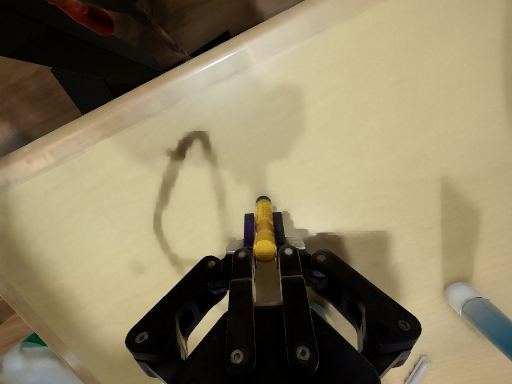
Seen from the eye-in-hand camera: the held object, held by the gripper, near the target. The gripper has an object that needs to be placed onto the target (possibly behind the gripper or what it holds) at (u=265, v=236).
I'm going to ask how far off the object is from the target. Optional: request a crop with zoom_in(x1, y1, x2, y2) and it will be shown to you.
zoom_in(210, 190, 310, 290)
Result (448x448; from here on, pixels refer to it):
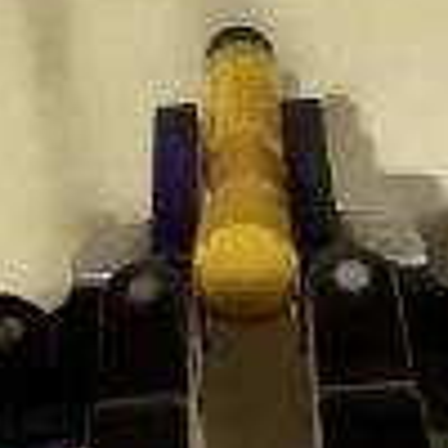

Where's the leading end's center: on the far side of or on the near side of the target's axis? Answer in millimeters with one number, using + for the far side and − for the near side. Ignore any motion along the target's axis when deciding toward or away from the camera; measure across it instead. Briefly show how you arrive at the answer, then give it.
Leading end at [244, 235], target at [248, 209]
Gap along the axis ≈ 2.4 mm
Pushed straight on, it lands at [244, 228]
Its miss has a component of 17.8 px to the far side
Scale that way ≈ 5.79 px/mm
Offset = 17.8 / 5.79 = 3.1 mm
Final answer: 3.1

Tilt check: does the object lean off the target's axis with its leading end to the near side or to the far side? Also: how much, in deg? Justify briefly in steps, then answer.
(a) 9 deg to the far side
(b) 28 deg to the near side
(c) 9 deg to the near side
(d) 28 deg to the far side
Leading end at [244, 235]
10 mm back along its center line: [245, 262]
If it were straight, that would be at [246, 271]
The difference has a component of 9.1 px to the near side
At about 6.12 px/mm, that's 9.1 / 6.12 = 1.5 mm
Its rear end leans asin(1.5 / 10) = 9° that way, so its leading end points to the far side
Final answer: a

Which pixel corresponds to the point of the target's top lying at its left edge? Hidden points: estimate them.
[210, 211]

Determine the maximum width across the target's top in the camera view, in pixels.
76 px

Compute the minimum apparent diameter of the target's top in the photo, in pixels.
66 px

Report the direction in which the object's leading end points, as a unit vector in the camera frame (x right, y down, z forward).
[0.03, -0.17, 0.99]

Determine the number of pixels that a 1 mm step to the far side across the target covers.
5.8

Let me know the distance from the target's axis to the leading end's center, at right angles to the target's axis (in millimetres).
3.2 mm
